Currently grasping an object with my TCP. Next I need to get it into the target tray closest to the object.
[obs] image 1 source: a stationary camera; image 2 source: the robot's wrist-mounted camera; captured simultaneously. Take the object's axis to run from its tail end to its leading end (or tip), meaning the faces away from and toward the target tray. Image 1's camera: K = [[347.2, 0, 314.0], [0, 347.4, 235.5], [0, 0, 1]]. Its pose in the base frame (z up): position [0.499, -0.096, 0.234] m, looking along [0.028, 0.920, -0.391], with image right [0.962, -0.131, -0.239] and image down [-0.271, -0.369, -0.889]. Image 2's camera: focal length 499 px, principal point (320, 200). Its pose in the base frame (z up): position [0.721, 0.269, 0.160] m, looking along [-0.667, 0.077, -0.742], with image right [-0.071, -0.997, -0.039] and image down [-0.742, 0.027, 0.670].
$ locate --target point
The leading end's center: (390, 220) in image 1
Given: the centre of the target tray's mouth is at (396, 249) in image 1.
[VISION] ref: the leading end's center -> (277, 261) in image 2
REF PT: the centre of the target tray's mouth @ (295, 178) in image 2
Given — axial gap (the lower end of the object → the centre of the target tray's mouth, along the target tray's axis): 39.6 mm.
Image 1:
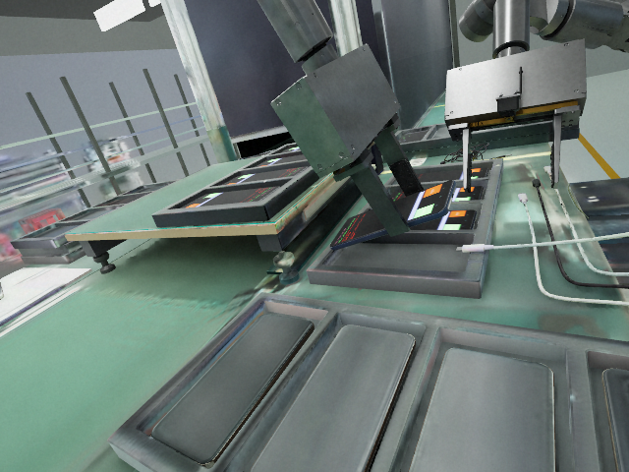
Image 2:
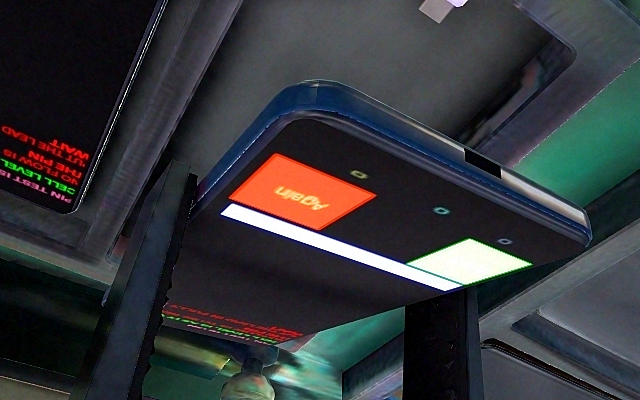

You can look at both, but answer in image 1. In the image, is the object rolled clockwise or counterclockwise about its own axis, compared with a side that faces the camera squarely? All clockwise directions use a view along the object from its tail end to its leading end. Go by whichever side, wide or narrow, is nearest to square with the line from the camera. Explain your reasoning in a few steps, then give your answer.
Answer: Across its leading end, its midline runs from (341, 237) to (453, 199)
Square to the camera, that would run from (336, 252) to (449, 186)
So it's rolled about 30° clockwise
=> clockwise

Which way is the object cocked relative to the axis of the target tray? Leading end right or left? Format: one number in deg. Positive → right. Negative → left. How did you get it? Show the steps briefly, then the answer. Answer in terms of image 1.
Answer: Leading end at (390, 220)
10 mm back along its center line: (386, 213)
If it were straight, that would be at (389, 212)
The difference has a component of 2.8 px left
At about 0.84 px/mm, that's 2.8 / 0.84 = 3.3 mm
Its tail end leans asin(3.3 / 10) = 19° that way, so its leading end points right
=> 19

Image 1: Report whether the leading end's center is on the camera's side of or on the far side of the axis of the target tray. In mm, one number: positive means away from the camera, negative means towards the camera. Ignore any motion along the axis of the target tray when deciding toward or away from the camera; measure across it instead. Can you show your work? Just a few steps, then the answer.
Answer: Image 1: leading end at (390, 220), target tray at (396, 249)
Image 2: leading end at (277, 261), target tray at (295, 178)
Let g be the gap along the axis, d the offset away from image 1's camera, and s the offset to the right in image 1
s ≈ -0.7 mm
In image 1 it looks 36.1 mm out along the axis: 0.88 g + 0.47 d = 36.1
In image 2 it looks -2.4 mm across the axis (right is positive): -1.0 d + 0.08 s = -2.4
Solving: g = 39.8 mm, d = 2.3 mm
=> 2.3

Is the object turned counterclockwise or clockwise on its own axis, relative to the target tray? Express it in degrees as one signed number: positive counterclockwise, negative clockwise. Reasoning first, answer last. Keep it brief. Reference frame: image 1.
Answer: Across its leading end, its midline runs from (341, 237) to (453, 199)
Matched to the target tray, that would run from (341, 237) to (453, 198)
So it's rolled about 1° clockwise
=> -1
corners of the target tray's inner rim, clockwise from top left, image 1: (348, 233), (475, 233), (465, 272), (321, 264)
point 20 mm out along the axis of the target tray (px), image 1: (393, 235)
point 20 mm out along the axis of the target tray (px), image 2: (290, 216)
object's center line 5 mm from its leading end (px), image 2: (275, 277)
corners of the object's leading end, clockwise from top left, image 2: (307, 56), (599, 209), (267, 329), (105, 289)
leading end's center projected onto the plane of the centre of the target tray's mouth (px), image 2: (288, 178)
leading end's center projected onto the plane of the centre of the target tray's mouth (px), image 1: (395, 248)

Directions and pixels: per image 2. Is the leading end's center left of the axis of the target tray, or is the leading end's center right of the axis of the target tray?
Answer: left

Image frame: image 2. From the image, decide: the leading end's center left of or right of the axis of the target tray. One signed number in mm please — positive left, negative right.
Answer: 2.4
